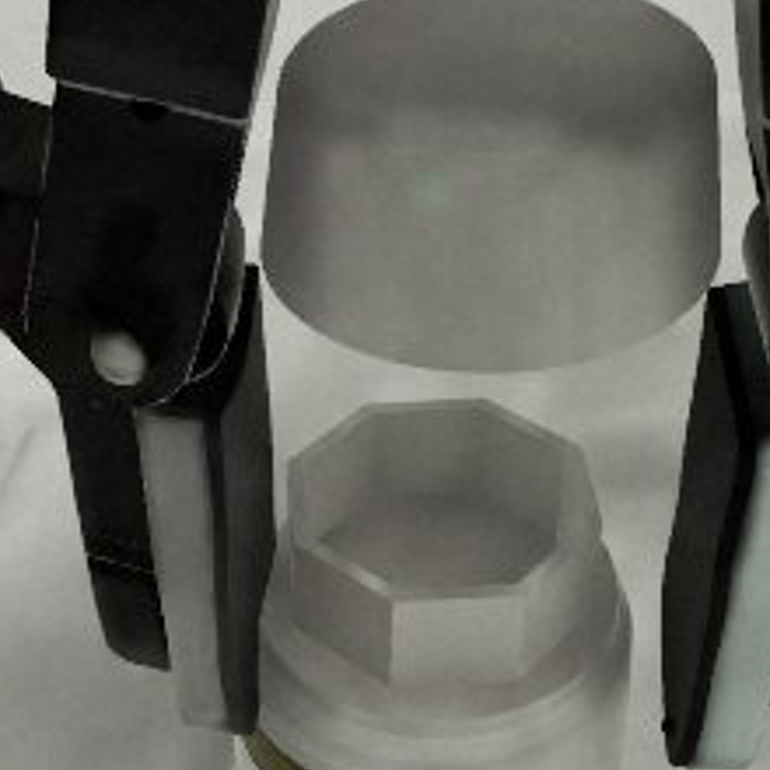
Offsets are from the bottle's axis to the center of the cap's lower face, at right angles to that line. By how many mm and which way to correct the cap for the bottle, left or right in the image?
2 mm left
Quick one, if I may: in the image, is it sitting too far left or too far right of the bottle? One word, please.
right
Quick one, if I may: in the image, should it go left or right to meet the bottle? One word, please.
left
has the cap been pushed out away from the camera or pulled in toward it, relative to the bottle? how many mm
pulled in toward the camera, 5 mm
